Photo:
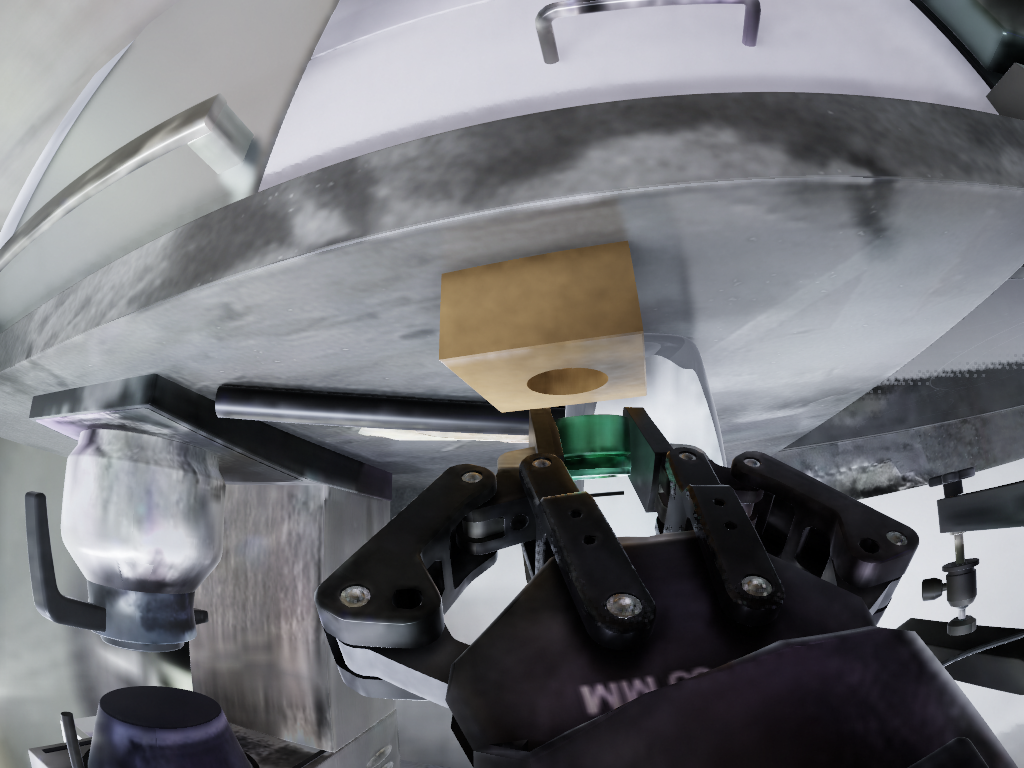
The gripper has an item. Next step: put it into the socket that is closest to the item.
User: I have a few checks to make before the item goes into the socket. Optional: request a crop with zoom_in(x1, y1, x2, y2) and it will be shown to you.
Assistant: zoom_in(460, 300, 690, 530)
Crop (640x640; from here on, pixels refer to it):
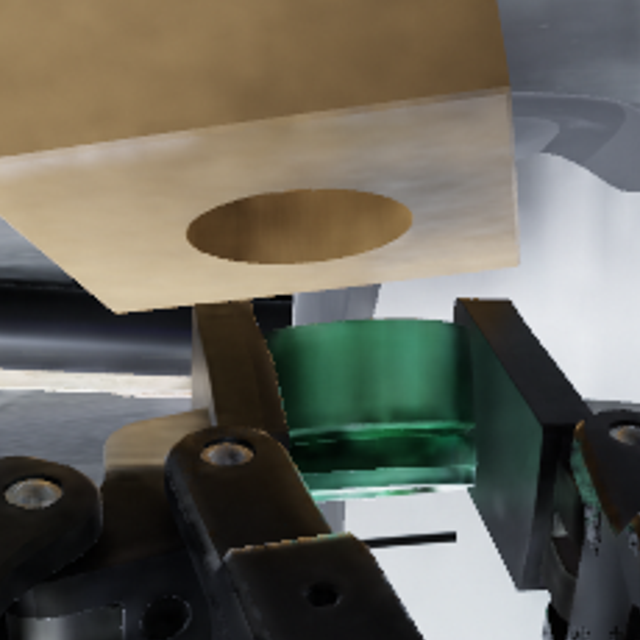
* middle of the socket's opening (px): (299, 229)
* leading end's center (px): (353, 339)
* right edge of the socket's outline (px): (413, 220)
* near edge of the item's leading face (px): (353, 317)
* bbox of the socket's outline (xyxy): [186, 188, 413, 264]
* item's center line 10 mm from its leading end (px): (358, 416)
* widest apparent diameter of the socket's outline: 227 px
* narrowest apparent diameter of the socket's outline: 74 px
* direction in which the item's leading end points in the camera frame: [-0.03, -0.97, 0.25]
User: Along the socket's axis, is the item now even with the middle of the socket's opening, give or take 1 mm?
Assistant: no
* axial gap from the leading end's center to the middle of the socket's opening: 20.8 mm
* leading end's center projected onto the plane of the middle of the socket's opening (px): (340, 187)
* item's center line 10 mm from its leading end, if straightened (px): (359, 415)
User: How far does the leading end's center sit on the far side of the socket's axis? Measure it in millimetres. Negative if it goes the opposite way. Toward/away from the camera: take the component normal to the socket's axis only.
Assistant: -15.7
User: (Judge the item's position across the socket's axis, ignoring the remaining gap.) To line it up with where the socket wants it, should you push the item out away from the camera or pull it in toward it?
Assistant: Push out
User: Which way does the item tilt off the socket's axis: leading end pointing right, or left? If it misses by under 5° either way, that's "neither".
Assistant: neither
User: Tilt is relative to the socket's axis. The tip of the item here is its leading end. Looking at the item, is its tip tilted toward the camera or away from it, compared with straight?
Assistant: toward
